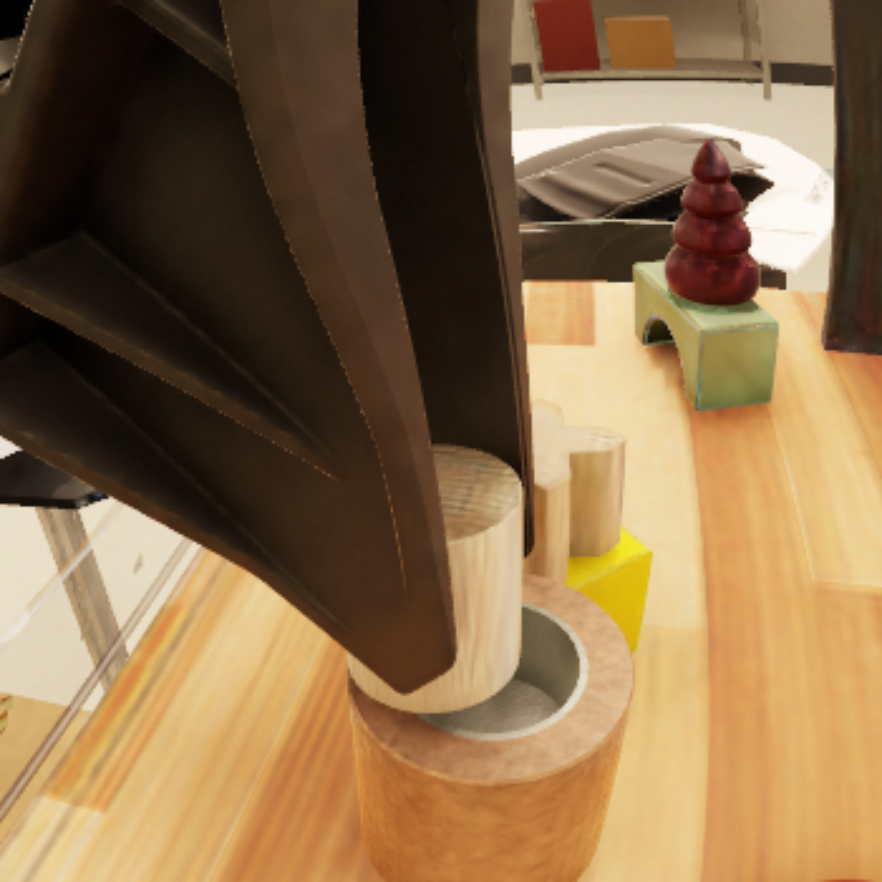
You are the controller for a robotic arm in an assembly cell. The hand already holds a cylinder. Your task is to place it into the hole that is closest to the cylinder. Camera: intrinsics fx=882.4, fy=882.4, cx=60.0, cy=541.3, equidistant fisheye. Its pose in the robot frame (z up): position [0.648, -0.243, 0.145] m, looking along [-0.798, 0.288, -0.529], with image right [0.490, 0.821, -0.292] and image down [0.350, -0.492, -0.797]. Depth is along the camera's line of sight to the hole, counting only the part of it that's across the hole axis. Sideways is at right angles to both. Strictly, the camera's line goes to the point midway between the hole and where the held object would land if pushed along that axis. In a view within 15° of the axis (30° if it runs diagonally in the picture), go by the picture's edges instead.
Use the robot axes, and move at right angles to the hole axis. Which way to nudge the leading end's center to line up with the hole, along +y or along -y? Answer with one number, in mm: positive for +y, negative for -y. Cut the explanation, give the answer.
6.5
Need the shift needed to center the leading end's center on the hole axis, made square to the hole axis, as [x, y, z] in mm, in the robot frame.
[7.1, 6.5, 0.0]
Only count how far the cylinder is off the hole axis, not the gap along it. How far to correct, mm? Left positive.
-9.6 mm
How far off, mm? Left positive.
9.6 mm
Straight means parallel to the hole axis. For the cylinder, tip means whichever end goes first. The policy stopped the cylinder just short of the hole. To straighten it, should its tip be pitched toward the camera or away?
Its tip should be pitched away from the camera.
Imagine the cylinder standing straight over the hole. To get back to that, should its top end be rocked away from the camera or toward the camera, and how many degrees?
Toward the camera, 4 degrees.
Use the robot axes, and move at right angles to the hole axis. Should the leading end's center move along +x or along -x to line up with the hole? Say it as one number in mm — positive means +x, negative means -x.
7.1
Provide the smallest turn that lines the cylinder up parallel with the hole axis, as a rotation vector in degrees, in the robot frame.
[3, 2, 0]
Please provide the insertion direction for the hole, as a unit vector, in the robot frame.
[0.00, 0.00, -1.00]
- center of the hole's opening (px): [491, 663]
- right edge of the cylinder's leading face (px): [519, 650]
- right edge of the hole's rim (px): [579, 661]
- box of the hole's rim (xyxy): [402, 602, 580, 733]
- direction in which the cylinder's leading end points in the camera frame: [0.27, 0.83, 0.48]
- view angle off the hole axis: 45°
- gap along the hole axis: 3.2 mm
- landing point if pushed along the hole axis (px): [434, 667]
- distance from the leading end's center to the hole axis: 9.6 mm
